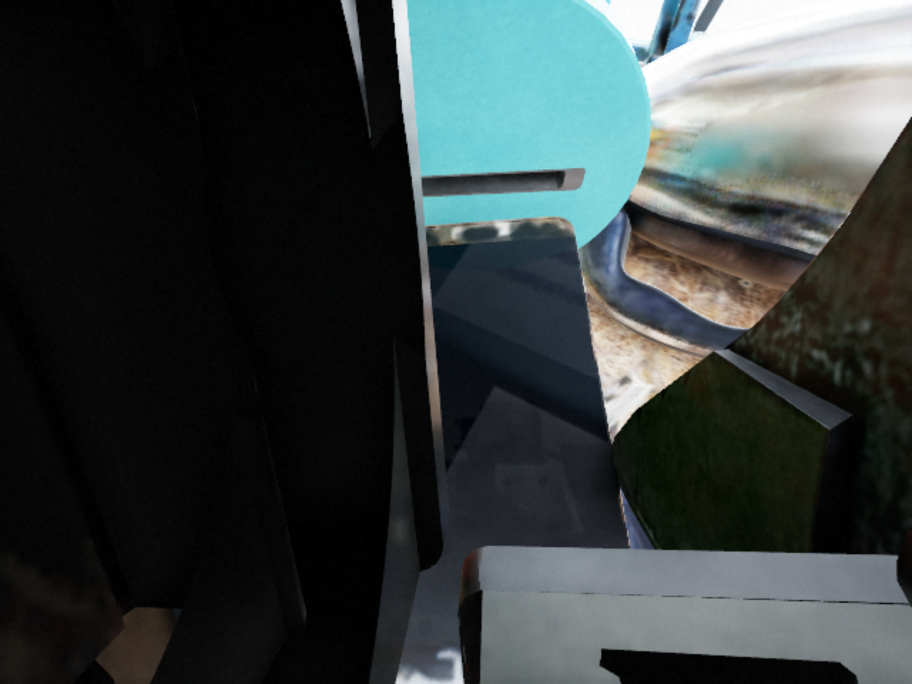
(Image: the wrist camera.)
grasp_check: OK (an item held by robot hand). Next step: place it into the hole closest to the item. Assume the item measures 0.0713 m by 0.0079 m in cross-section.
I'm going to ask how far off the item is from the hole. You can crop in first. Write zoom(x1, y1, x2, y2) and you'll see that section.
zoom(260, 144, 800, 684)
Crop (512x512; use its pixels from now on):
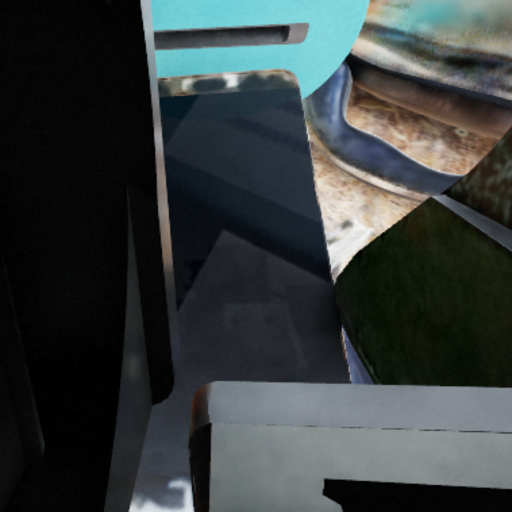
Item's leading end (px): [211, 78]
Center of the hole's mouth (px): [208, 38]
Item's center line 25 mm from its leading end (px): [212, 125]
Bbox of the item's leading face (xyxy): [137, 66, 286, 88]
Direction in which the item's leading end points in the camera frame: [0.01, -0.89, 0.45]
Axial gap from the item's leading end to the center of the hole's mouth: 22.8 mm
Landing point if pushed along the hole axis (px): [211, 43]
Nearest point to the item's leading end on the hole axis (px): [208, 74]

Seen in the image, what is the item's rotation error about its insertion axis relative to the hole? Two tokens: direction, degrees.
anticlockwise 2

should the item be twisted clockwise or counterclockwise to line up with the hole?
clockwise

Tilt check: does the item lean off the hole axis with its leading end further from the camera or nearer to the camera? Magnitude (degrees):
1° nearer

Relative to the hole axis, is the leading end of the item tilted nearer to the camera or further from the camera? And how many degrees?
1° nearer

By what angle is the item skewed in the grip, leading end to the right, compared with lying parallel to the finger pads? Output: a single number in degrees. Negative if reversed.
0

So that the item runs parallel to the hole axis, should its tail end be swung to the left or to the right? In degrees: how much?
1° left

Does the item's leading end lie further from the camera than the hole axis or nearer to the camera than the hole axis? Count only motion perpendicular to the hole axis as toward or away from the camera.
Further

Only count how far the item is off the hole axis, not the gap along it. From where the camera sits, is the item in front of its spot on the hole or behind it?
behind
